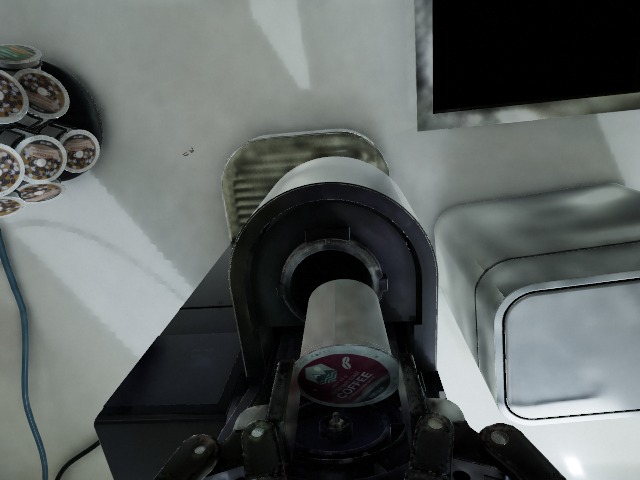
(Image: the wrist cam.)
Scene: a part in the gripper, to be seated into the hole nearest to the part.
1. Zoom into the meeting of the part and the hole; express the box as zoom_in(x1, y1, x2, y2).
zoom_in(240, 200, 440, 400)
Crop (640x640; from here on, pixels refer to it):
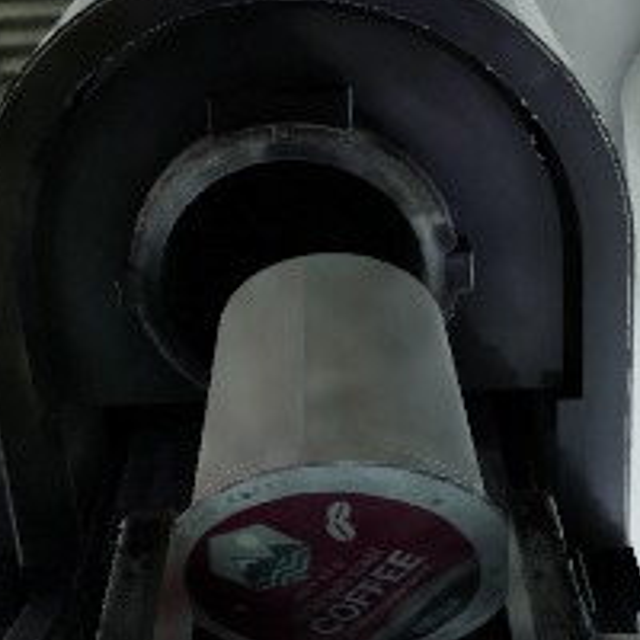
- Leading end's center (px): (330, 330)
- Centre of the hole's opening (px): (292, 283)
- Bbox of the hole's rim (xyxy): [162, 161, 425, 396]
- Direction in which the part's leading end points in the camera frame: [0.01, -0.63, 0.78]
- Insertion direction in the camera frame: [0.06, -0.35, 0.94]
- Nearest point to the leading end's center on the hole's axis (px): (290, 311)
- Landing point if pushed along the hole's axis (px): (330, 302)
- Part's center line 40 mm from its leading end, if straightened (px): (329, 476)

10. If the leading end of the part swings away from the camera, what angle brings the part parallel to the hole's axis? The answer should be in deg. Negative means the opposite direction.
19

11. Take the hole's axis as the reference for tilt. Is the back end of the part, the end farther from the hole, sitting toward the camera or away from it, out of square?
Away from it

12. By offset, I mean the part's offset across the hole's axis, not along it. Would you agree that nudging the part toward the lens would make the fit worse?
No

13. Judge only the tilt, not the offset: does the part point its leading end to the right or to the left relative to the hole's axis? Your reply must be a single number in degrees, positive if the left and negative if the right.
3

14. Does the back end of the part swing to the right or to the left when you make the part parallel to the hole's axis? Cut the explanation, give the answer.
Left

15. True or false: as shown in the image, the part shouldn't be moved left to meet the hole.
False
